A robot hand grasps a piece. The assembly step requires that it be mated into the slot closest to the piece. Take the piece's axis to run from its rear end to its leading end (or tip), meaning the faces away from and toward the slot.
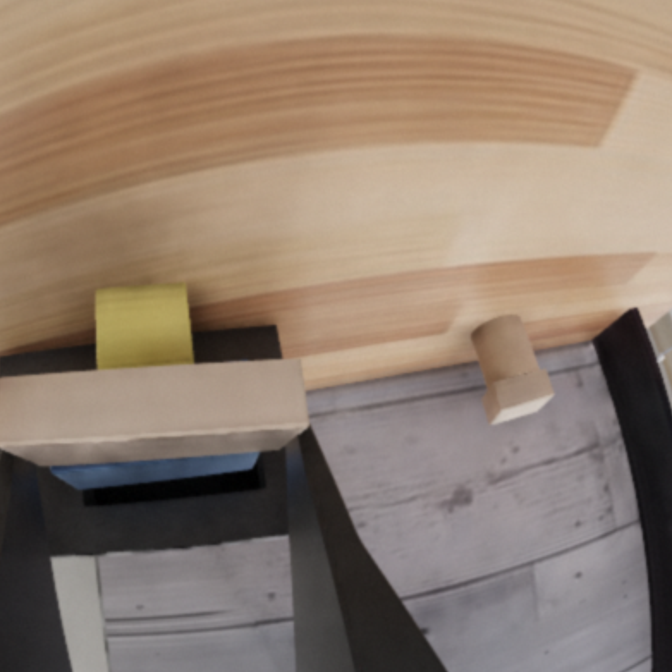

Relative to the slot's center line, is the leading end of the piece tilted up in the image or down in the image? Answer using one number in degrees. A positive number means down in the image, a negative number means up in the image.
-4.7
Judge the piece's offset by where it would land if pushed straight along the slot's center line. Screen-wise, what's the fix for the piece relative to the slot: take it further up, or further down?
Take it further down on the screen.
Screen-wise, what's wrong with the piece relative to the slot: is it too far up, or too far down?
It's too far up on the screen.
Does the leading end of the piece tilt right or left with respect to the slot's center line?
Left
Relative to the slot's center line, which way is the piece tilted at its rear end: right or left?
Right
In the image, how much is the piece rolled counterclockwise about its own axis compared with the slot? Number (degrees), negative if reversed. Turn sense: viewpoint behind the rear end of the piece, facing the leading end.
-1.4
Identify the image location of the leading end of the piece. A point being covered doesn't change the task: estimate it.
[156, 431]
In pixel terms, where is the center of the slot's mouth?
[171, 476]
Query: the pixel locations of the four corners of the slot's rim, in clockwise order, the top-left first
[81, 462], [260, 444], [266, 488], [83, 506]
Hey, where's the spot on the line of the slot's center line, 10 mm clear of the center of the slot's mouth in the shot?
[169, 470]
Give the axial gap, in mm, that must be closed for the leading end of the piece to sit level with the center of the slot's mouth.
Unclear when looking along the axis: about 29 to 45 mm. A side view would settle it.
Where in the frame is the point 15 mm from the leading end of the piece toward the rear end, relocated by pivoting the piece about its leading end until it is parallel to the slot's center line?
[148, 412]
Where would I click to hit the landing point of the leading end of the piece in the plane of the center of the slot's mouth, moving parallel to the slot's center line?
[171, 466]
